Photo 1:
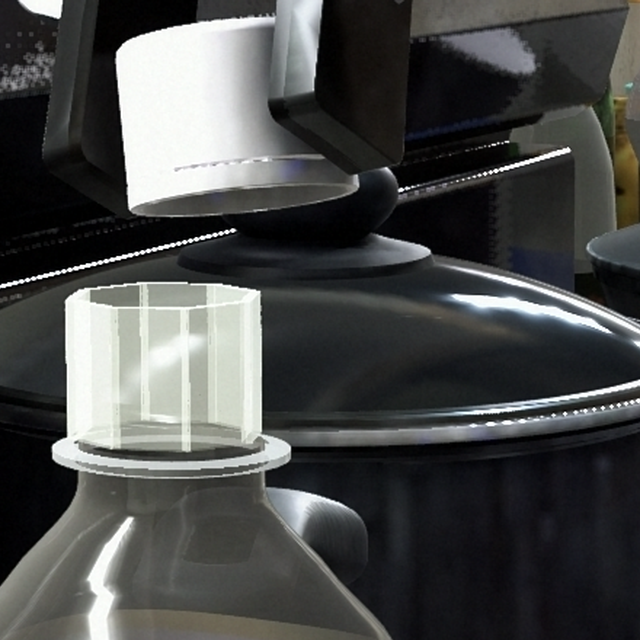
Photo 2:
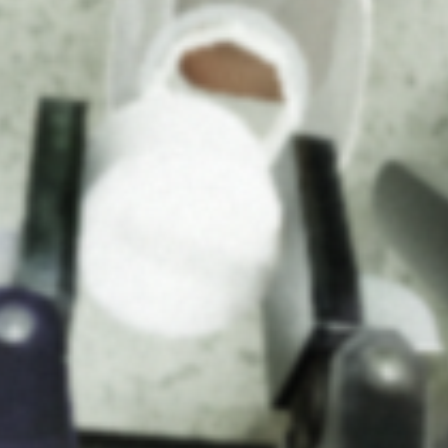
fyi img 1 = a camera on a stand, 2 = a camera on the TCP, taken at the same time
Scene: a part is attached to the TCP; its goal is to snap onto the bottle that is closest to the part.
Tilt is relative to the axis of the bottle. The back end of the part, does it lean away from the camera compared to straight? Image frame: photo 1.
Yes

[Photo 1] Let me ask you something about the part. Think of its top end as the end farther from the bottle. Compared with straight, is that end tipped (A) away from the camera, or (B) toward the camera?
A

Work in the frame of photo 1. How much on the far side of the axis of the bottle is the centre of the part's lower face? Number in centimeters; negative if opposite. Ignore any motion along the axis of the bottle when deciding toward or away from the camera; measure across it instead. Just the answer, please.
+0.70

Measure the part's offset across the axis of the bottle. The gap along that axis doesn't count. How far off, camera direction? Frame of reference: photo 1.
7.0 mm too far from the camera.

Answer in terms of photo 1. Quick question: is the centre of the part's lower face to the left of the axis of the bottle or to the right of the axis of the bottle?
Right

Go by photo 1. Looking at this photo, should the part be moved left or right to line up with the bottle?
It should be moved left.
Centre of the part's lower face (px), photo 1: (244, 203)
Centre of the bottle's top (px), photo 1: (162, 294)
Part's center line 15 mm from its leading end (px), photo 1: (232, 92)
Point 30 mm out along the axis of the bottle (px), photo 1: (158, 66)
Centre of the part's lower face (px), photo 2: (171, 185)
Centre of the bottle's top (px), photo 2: (221, 107)
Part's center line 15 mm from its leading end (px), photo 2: (177, 225)
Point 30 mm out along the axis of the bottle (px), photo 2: (208, 146)
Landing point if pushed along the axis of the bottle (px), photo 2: (179, 168)
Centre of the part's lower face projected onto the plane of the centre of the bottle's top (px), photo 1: (246, 286)

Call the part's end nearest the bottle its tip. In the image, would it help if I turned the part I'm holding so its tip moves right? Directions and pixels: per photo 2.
Yes

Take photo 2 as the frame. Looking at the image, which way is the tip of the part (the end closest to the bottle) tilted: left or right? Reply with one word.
left
